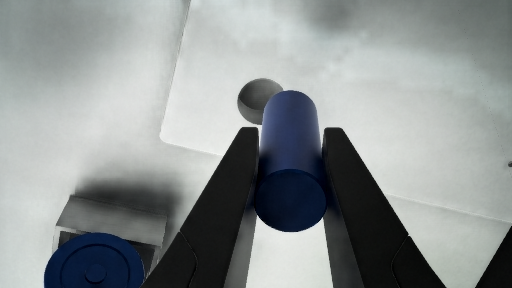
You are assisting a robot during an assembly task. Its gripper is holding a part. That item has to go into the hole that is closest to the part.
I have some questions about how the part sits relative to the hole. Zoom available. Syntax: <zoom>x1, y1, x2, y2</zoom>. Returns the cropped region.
<zoom>150, 30, 400, 280</zoom>
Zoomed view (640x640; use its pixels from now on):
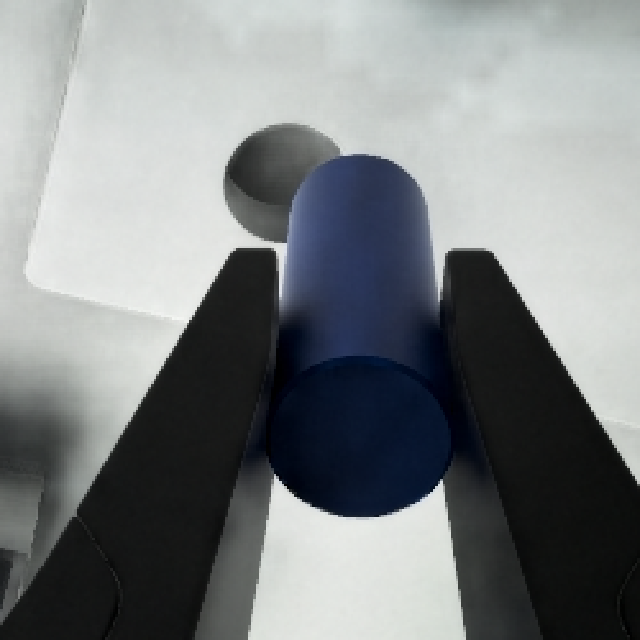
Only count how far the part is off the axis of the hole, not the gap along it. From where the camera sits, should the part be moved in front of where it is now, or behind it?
behind
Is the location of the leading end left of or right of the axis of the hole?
Right
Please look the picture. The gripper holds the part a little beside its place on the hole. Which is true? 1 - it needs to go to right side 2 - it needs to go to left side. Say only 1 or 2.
2
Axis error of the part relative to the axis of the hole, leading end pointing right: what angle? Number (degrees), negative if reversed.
6
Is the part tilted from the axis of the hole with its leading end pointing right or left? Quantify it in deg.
Right, 6°
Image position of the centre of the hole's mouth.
(287, 184)
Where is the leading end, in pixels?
(359, 217)
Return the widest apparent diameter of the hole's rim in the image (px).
127 px
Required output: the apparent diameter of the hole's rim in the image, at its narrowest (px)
117 px
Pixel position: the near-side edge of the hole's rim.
(273, 125)
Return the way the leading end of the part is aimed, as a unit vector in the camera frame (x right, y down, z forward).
[0.06, -0.44, 0.90]
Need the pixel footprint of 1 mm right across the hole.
7.5
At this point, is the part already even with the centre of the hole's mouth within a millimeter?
No
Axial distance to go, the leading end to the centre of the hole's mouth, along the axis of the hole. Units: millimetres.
21.6 mm
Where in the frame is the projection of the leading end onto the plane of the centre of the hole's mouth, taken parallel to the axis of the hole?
(341, 154)
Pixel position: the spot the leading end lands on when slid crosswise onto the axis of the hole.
(299, 250)
